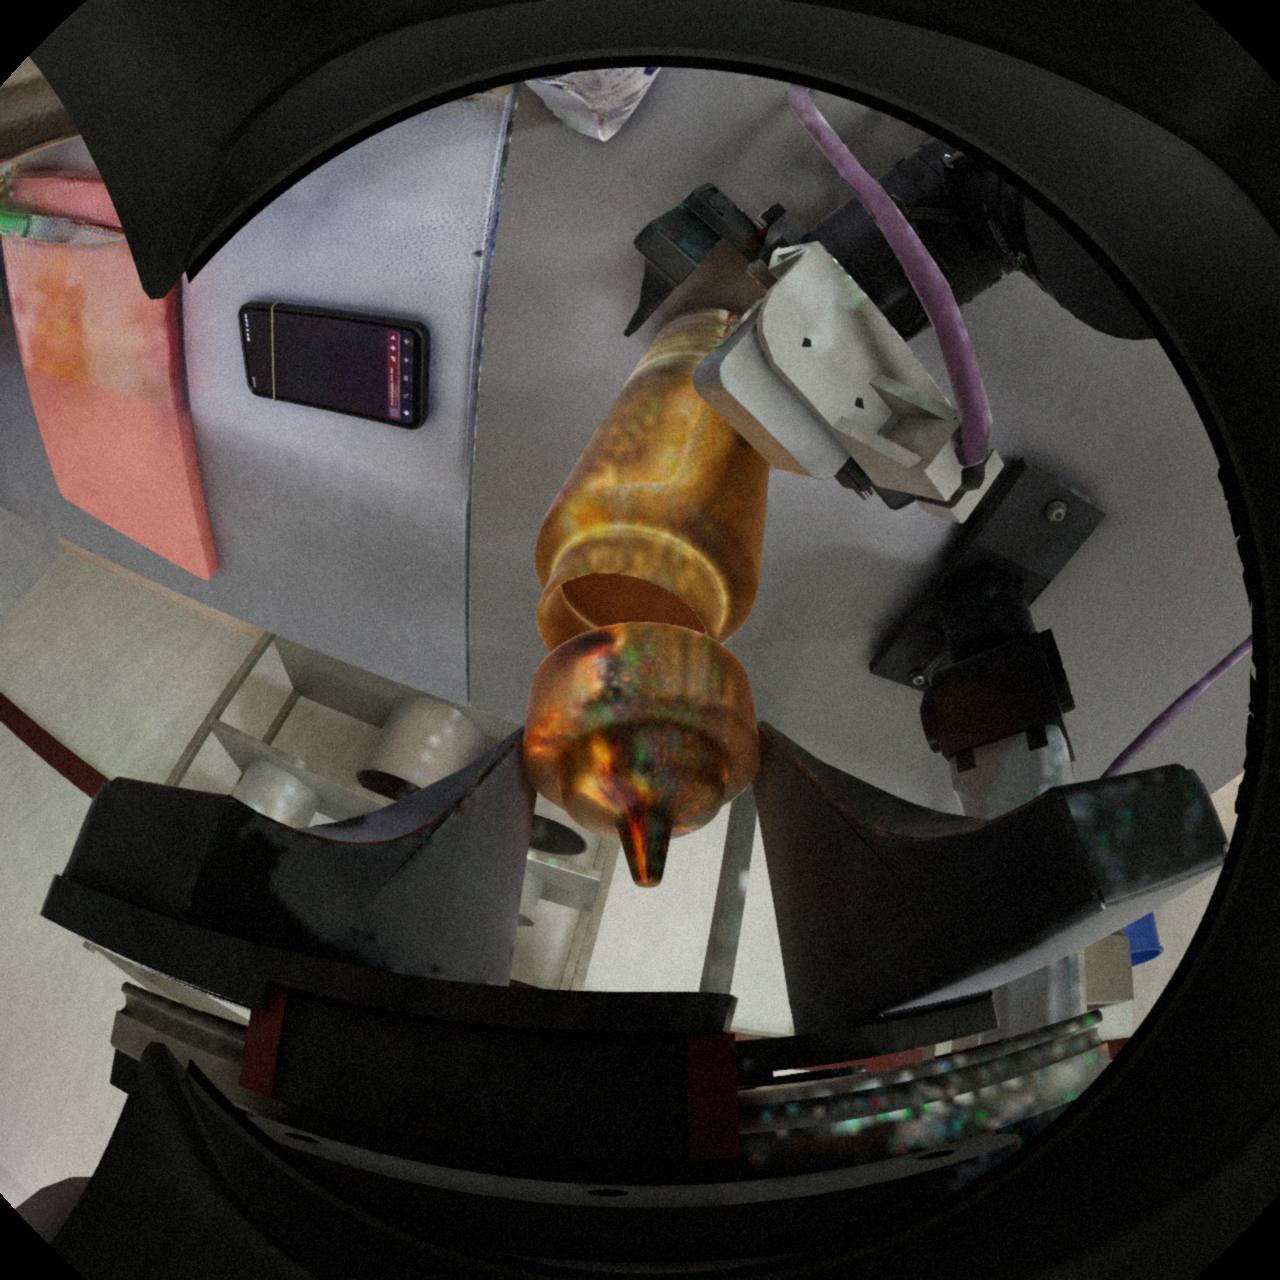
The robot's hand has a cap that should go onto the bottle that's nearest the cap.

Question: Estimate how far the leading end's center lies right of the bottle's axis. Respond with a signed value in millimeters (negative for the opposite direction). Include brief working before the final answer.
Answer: Leading end at (640, 703), bottle at (622, 641)
Gap along the axis ≈ 18.1 mm
Pushed straight on, it lands at (654, 651)
Its miss has a component of 33.0 px right
Scale that way ≈ 3.62 px/mm
Offset = 33.0 / 3.62 = 9.1 mm
Answer: 9.1

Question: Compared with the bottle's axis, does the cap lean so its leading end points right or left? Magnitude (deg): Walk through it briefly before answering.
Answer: Leading end at (640, 703)
30 mm back along its center line: (642, 804)
If it were straight, that would be at (612, 805)
The difference has a component of 27.9 px right
At about 4.4 px/mm, that's 27.9 / 4.4 = 6.3 mm
Its tail end leans asin(6.3 / 30) = 12° that way, so its leading end points left
Answer: left, 12 deg

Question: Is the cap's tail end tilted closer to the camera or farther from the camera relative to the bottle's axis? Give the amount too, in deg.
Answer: closer, 6 deg
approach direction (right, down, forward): [0.21, -0.72, 0.66]
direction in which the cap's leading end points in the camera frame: [-0.02, -0.69, 0.72]
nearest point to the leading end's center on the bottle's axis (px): (606, 692)
